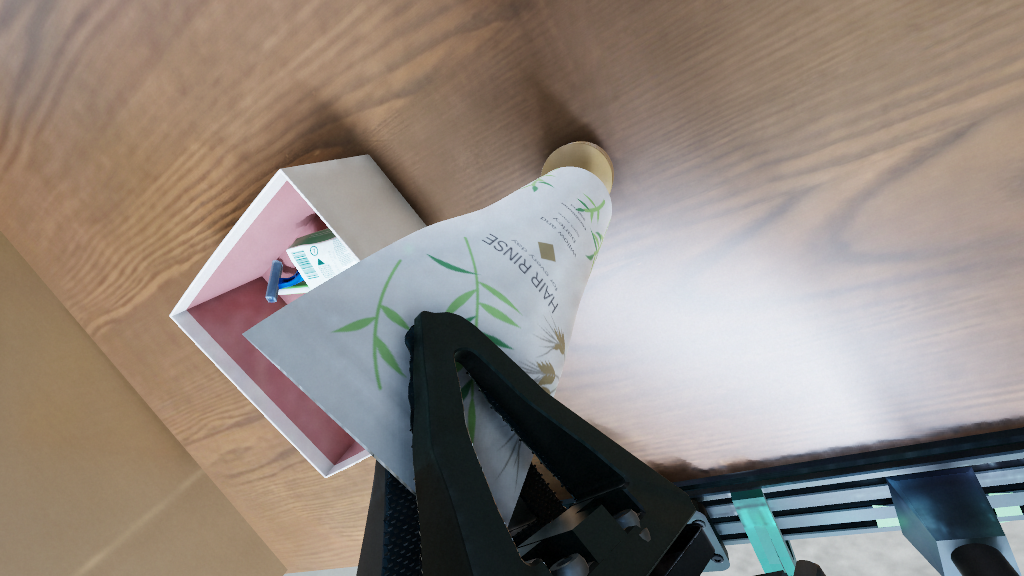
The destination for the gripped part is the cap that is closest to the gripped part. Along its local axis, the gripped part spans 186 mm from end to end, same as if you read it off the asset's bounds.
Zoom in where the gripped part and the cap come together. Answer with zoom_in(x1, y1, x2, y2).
zoom_in(380, 60, 680, 360)
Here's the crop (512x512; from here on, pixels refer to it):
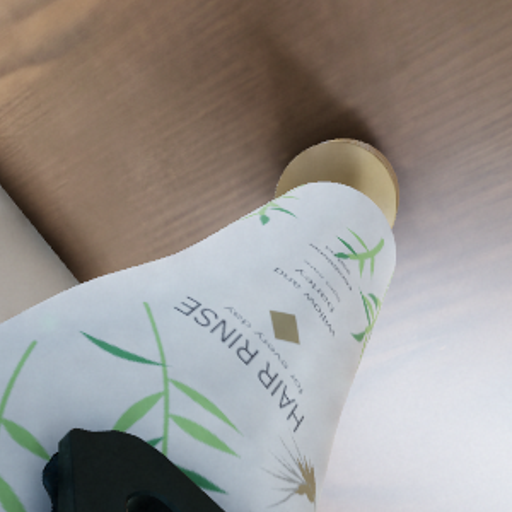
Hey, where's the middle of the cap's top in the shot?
(333, 207)
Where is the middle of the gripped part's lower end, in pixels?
(325, 253)
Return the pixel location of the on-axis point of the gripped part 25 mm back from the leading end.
(307, 276)
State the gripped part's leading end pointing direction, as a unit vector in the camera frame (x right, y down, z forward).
[0.35, -0.45, 0.82]
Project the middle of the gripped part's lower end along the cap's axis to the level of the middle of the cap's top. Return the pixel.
(338, 234)
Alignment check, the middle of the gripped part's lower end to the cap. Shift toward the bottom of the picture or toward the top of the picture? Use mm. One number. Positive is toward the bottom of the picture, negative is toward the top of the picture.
-10.4
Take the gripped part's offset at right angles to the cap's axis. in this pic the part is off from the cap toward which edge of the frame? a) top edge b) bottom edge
b
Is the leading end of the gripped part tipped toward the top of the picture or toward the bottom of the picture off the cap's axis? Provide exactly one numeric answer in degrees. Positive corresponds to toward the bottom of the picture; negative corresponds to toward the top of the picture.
-5
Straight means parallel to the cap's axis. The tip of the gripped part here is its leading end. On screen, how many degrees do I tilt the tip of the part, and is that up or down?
5°, down
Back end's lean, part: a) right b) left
b
